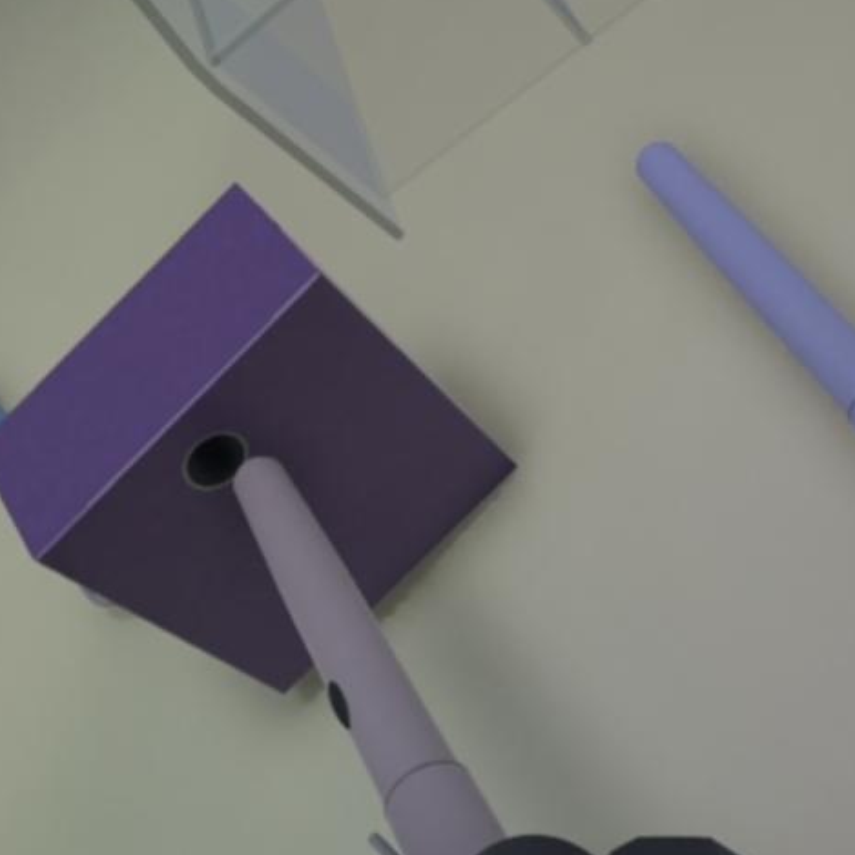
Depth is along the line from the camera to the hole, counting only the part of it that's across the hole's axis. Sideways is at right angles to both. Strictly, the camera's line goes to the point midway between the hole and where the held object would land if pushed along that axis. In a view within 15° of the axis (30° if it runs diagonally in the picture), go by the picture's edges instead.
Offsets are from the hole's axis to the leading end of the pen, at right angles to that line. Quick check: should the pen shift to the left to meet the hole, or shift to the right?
It should shift to the left.

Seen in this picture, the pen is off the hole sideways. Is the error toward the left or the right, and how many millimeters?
Toward the right, 5 mm

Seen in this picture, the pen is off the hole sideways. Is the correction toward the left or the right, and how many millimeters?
Toward the left, 5 mm

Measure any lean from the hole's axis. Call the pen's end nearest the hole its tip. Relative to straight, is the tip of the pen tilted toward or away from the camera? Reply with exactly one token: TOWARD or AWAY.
AWAY

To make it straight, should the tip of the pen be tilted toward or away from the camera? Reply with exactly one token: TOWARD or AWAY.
TOWARD

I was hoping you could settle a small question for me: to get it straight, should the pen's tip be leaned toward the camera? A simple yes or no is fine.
Yes

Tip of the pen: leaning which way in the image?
Right
